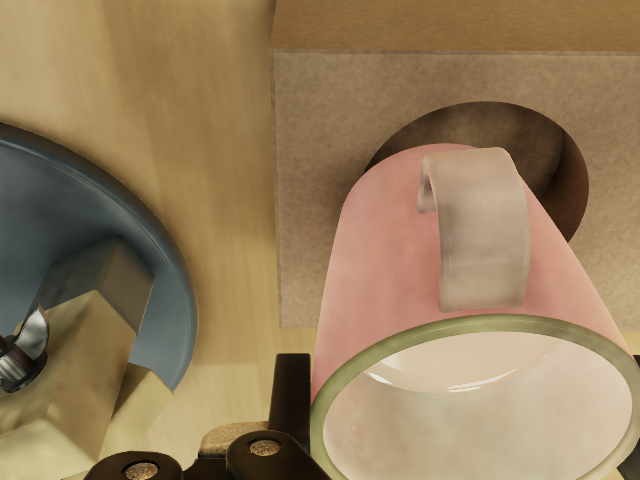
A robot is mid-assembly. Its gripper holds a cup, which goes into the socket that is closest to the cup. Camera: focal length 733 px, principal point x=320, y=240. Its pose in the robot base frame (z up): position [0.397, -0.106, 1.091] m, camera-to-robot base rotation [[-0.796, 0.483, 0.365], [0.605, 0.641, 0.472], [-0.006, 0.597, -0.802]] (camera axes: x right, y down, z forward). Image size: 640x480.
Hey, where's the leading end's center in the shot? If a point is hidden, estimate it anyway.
x=433, y=219

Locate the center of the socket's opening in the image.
x=470, y=206

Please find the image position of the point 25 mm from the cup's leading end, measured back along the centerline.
x=446, y=286

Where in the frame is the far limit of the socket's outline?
x=489, y=290

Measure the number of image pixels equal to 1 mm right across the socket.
3.9

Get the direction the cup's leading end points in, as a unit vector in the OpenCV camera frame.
[-0.01, -0.66, 0.75]

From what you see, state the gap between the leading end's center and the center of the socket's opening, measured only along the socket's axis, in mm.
1.9

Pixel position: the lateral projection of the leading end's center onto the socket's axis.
x=471, y=210

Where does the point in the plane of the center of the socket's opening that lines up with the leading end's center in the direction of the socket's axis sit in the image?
x=433, y=215

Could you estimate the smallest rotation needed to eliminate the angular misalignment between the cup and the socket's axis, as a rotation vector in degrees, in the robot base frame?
[4, -2, 0]

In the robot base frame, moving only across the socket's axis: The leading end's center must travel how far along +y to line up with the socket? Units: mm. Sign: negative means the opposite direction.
3.6

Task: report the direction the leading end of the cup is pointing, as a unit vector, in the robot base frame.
[-0.04, -0.07, -1.00]

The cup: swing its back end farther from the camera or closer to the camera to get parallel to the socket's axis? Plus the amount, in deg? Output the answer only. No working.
4.4 deg closer

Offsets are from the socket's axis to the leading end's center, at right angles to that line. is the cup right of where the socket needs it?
no

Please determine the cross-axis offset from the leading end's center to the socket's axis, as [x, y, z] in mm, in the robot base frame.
[-9.3, 3.6, 0.0]

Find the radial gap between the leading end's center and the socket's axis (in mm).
10.0
